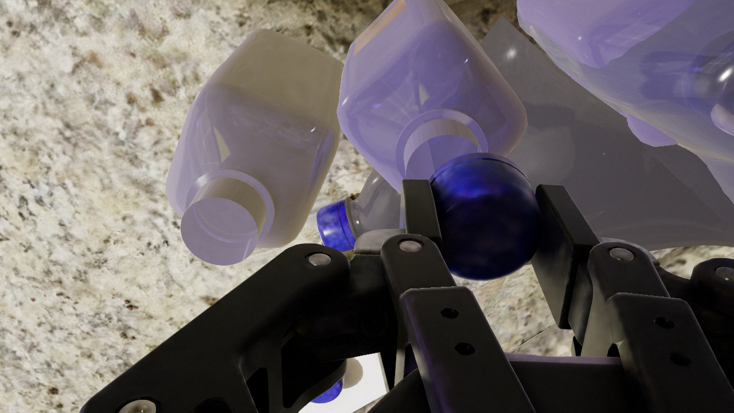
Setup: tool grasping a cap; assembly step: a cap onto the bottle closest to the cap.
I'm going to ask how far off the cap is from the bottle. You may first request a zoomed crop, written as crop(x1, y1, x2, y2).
crop(370, 80, 570, 280)
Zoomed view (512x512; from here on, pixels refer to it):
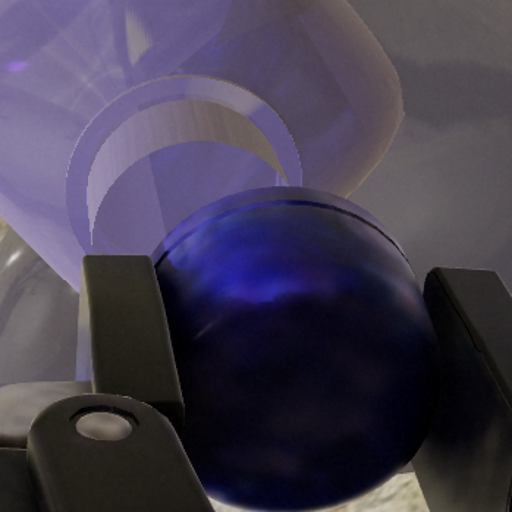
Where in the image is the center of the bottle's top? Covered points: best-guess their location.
(196, 240)
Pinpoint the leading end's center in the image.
(272, 311)
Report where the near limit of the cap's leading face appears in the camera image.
(236, 192)
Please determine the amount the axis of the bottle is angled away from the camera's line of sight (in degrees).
24°
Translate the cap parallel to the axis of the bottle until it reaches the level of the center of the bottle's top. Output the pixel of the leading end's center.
(242, 224)
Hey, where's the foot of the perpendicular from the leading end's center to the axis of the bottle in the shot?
(220, 328)
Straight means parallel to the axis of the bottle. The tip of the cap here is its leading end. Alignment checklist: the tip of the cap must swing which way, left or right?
left
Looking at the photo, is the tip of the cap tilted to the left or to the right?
To the right.
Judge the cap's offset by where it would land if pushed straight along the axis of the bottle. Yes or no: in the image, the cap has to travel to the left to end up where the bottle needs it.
Yes
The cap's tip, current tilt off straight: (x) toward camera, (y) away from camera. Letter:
x
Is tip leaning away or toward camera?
toward
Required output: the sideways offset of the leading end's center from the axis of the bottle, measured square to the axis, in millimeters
5.9 mm
